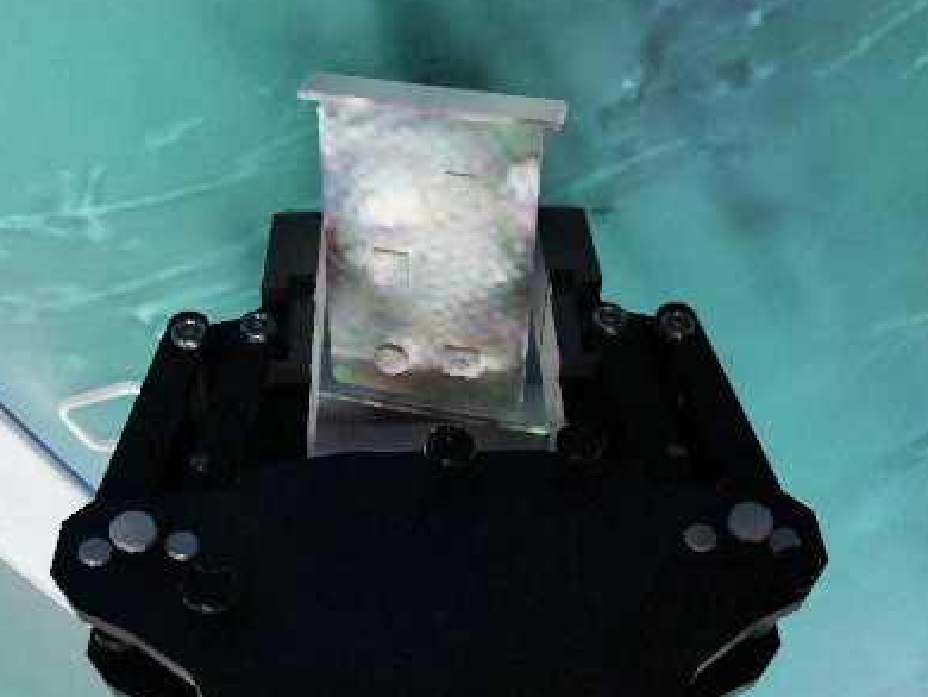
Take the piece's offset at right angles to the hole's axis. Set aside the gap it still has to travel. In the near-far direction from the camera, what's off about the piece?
It's too near the camera.

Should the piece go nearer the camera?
No

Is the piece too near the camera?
Yes

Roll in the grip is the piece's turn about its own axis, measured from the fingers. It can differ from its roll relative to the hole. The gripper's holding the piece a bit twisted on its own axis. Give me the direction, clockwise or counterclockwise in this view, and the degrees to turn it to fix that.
Counterclockwise, 15°

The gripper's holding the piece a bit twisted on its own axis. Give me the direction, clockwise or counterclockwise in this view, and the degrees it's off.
Clockwise, 15°

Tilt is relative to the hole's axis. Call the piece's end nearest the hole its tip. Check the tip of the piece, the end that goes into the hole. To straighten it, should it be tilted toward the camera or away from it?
Away from it

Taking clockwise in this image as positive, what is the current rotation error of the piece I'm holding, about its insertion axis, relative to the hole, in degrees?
+16°

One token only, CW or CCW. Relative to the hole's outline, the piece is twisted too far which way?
CW

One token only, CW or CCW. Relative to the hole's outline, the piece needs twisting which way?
CCW

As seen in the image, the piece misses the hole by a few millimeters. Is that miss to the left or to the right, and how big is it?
To the right, 3.7 mm

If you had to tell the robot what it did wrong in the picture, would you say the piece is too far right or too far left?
I'd say it's too far right.
